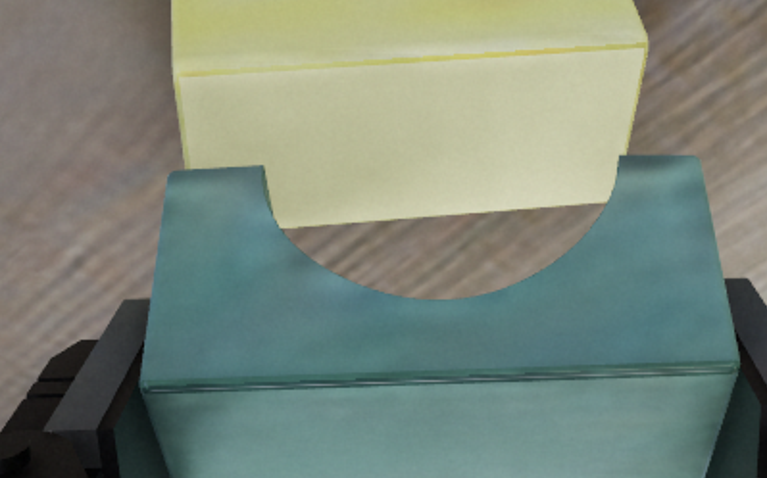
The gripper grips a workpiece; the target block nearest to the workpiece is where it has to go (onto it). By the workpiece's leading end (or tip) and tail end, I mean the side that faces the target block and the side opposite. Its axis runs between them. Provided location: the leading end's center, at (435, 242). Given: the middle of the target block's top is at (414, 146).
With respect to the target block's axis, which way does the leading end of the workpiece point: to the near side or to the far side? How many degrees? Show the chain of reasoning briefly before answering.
Leading end at (435, 242)
20 mm back along its center line: (439, 378)
If it were straight, that would be at (459, 370)
The difference has a component of 5.5 px to the far side
At about 5.33 px/mm, that's 5.5 / 5.33 = 1.0 mm
Its tail end leans asin(1.0 / 20) = 3° that way, so its leading end points to the near side
Final answer: Near side, 3°
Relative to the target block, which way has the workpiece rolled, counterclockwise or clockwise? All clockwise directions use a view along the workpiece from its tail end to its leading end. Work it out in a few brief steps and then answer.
Across its leading end, its midline runs from (185, 250) to (682, 235)
Matched to the target block, that would run from (183, 241) to (680, 243)
So it's rolled about 3° counterclockwise
Final answer: Counterclockwise
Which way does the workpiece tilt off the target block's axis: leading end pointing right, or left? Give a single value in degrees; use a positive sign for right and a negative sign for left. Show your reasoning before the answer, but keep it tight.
Leading end at (435, 242)
20 mm back along its center line: (439, 378)
If it were straight, that would be at (459, 370)
The difference has a component of 22.1 px left
At about 8.87 px/mm, that's 22.1 / 8.87 = 2.5 mm
Its tail end leans asin(2.5 / 20) = 7° that way, so its leading end points right
Final answer: +7
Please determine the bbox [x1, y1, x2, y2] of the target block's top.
[165, 43, 653, 242]
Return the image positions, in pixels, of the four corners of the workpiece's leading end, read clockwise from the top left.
(162, 166), (699, 151), (668, 307), (206, 322)
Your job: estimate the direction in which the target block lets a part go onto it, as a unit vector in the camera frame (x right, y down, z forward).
[-0.16, -0.74, 0.65]
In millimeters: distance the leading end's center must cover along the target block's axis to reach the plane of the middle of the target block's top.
17.5 mm
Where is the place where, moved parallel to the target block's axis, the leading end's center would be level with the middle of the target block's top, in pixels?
(417, 146)
